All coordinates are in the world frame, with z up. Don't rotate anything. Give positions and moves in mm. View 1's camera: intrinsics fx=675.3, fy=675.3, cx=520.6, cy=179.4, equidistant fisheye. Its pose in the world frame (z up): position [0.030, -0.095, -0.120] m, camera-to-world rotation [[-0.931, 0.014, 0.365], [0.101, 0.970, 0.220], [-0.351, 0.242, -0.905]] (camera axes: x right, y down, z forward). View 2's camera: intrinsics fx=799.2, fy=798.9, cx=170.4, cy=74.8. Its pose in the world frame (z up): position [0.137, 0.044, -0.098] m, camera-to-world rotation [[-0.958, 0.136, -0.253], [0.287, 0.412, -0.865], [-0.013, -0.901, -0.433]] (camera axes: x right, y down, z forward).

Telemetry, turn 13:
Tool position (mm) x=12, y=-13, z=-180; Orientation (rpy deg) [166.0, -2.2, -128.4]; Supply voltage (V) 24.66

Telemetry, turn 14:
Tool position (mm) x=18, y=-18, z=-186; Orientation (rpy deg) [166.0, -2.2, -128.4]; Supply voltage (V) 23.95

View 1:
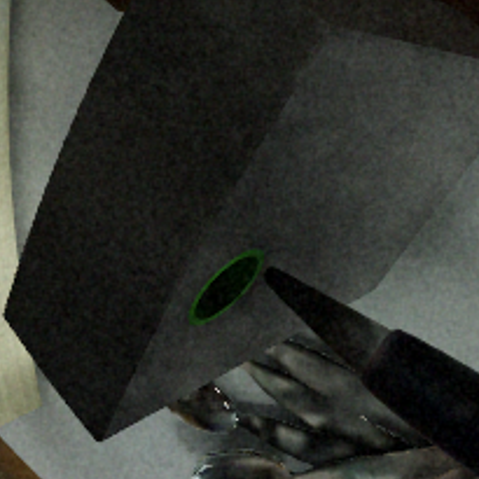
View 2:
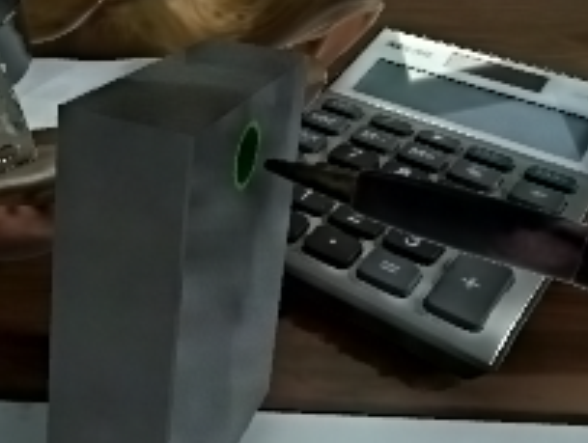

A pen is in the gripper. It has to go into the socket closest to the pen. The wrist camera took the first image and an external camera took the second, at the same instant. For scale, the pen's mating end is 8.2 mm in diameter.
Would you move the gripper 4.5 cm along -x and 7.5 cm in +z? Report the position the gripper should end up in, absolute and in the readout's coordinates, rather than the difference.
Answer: x=-27, y=-18, z=-111

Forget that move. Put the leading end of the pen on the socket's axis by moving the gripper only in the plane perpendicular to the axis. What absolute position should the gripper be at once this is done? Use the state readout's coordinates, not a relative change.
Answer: x=20, y=-15, z=-183

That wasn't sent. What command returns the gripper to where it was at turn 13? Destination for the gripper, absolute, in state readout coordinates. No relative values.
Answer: x=12, y=-13, z=-180
